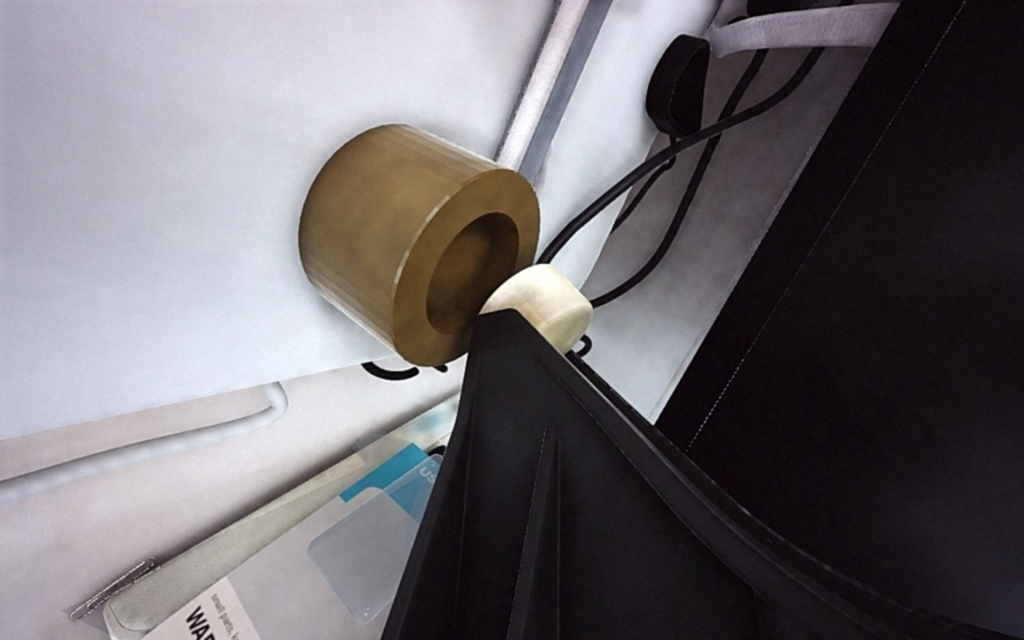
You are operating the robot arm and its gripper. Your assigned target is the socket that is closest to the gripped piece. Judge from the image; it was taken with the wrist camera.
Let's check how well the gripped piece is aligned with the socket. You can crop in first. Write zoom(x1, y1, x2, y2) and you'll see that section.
zoom(350, 190, 590, 430)
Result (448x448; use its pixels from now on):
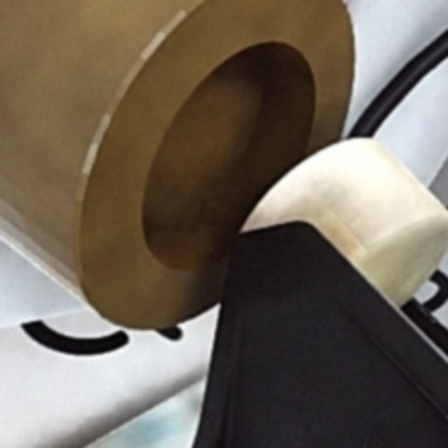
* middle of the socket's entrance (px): x=236, y=161
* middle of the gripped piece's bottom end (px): x=312, y=211
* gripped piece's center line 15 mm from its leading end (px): x=372, y=280
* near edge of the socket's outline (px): x=170, y=121
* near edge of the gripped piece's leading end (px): x=271, y=186
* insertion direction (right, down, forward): [-0.77, -0.48, 0.42]
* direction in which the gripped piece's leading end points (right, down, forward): [-0.59, -0.69, 0.41]
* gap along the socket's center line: 5.4 mm
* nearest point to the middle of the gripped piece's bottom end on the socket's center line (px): x=265, y=179
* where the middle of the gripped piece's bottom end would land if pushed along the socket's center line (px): x=285, y=195
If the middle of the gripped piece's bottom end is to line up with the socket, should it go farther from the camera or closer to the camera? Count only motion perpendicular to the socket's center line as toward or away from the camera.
closer
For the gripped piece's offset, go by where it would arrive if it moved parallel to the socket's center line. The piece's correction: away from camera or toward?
Toward the camera.
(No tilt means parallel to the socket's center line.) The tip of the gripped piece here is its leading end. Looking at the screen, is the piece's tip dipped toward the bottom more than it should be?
No
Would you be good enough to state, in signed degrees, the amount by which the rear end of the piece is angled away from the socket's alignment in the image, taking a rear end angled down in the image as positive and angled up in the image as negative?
+16°
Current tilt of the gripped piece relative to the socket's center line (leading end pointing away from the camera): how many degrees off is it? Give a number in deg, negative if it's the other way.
1
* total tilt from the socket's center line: 16°
